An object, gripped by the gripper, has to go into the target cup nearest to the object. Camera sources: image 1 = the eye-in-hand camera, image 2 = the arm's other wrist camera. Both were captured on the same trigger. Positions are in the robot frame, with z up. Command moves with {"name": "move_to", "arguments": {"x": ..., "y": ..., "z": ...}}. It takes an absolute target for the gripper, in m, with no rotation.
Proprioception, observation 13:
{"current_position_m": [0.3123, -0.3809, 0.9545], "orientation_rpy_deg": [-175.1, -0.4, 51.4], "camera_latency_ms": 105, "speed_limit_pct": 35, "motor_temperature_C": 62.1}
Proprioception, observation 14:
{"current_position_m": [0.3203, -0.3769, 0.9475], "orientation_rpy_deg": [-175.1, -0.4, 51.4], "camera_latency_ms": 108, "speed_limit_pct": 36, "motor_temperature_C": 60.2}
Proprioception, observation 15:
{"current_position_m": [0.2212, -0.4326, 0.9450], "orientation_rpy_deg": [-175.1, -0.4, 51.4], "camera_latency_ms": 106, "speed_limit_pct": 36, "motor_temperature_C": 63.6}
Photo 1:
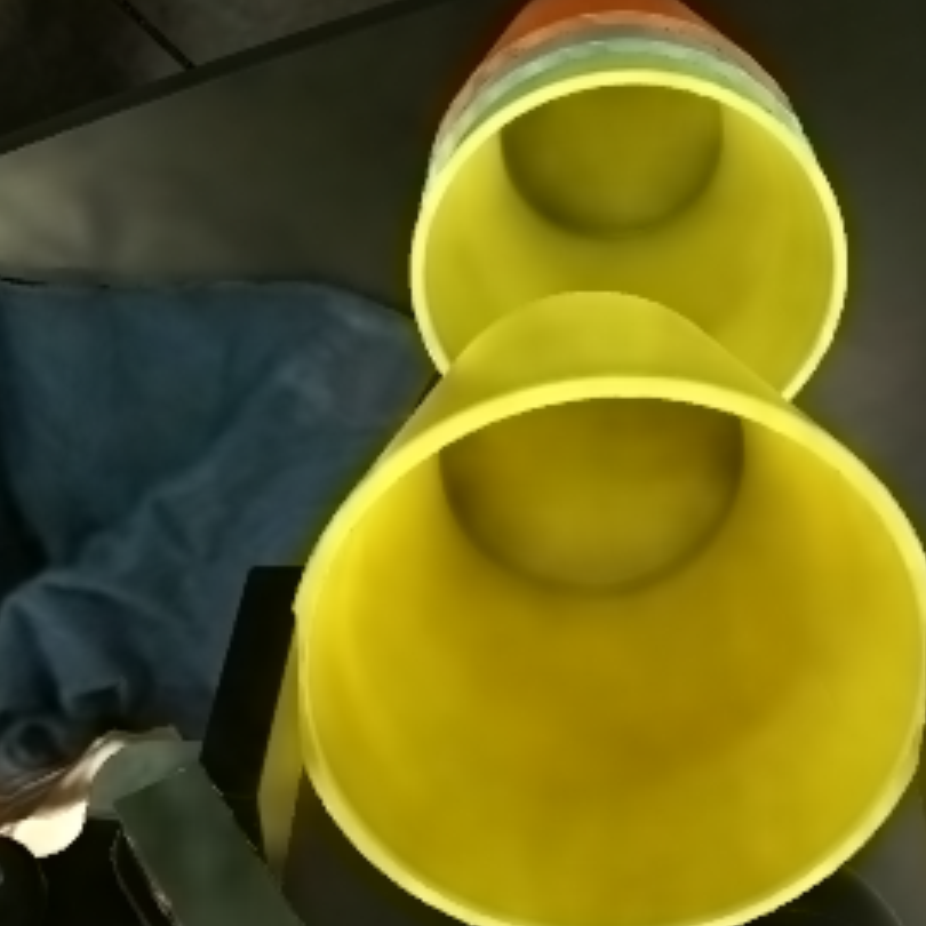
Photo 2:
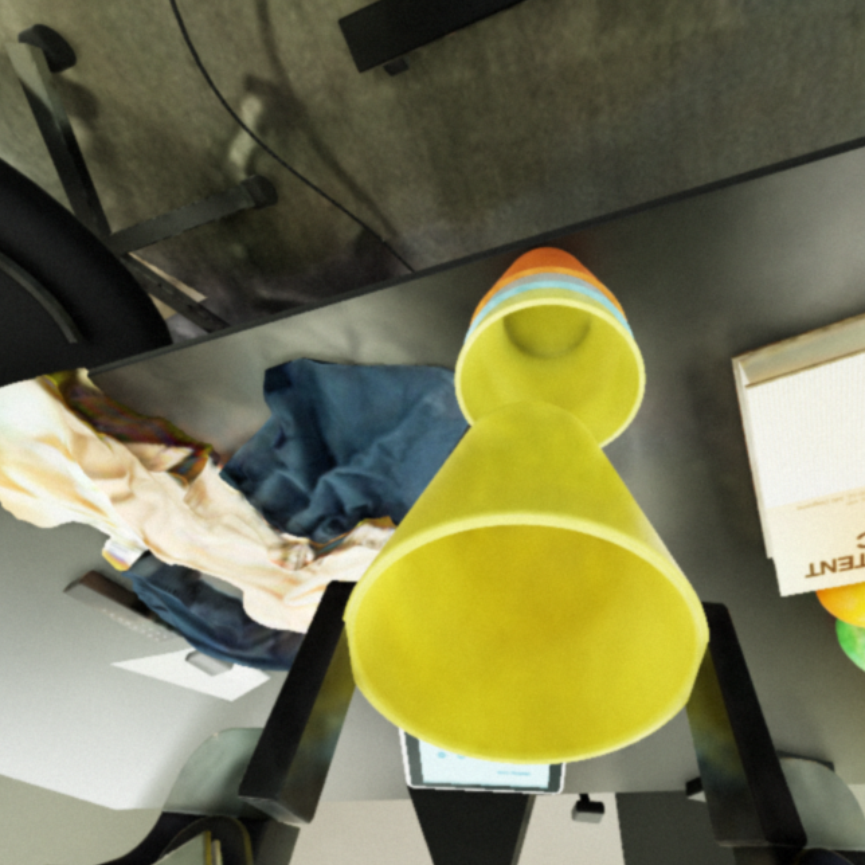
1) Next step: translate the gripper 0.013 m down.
{"name": "move_to", "arguments": {"x": 0.2212, "y": -0.4326, "z": 0.9320}}
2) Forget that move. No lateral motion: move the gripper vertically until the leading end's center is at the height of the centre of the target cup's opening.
{"name": "move_to", "arguments": {"x": 0.2212, "y": -0.4326, "z": 0.9221}}
